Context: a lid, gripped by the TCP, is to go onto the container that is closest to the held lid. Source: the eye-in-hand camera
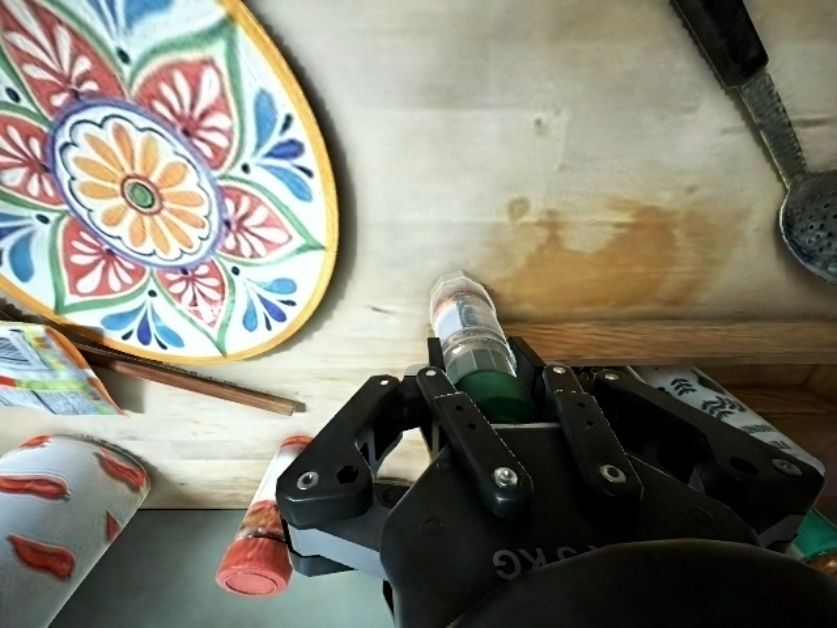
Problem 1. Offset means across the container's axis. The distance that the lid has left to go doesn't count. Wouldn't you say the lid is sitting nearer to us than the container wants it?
No
